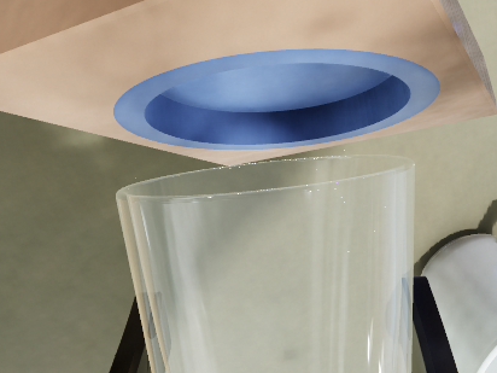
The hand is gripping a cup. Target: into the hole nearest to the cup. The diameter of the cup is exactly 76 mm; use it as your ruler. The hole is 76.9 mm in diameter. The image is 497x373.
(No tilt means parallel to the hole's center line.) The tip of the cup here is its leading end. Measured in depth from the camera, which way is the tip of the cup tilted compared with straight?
Toward the camera
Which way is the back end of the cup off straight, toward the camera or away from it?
Away from the camera, by 15.4°.
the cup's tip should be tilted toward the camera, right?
no
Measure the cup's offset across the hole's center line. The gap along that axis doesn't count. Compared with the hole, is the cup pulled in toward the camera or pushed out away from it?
Pulled in
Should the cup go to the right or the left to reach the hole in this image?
The right
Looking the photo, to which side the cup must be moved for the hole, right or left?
Right
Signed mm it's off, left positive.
4 mm
